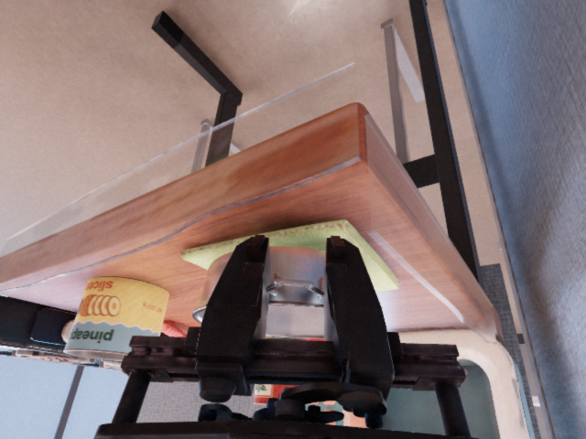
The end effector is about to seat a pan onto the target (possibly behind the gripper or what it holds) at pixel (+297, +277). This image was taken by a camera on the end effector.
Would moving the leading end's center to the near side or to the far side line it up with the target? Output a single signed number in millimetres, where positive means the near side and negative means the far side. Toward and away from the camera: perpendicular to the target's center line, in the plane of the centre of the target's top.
-25.4
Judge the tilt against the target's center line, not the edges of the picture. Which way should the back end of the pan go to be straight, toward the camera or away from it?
Toward the camera, by 2°.
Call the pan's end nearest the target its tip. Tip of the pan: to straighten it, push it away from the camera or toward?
Away
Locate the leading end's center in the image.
(289,273)
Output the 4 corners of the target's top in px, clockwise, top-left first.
(179,259), (347,229), (402,292), (270,303)
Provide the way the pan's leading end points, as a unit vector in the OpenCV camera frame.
[0.05, -0.89, 0.44]
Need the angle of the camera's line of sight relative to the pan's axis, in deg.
72
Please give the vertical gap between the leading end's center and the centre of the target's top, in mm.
6.6
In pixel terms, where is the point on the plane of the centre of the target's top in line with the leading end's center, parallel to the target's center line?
(290,262)
